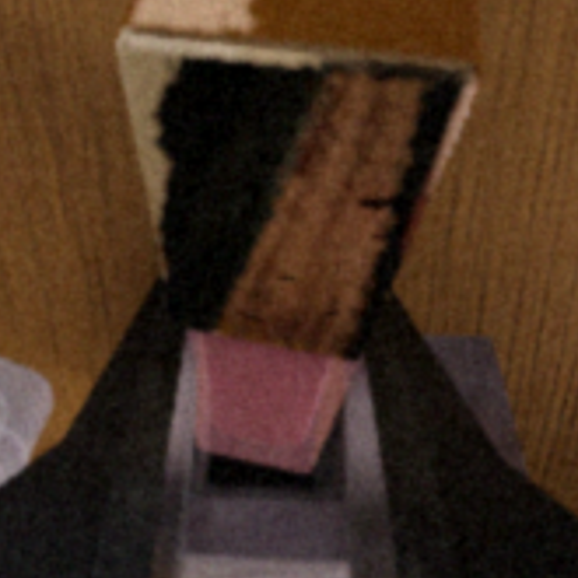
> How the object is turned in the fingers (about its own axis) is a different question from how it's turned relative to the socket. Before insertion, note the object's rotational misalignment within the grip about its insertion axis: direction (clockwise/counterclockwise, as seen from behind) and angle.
Clockwise, 10°
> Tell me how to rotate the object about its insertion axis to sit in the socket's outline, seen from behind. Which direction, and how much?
Counterclockwise, 10 degrees
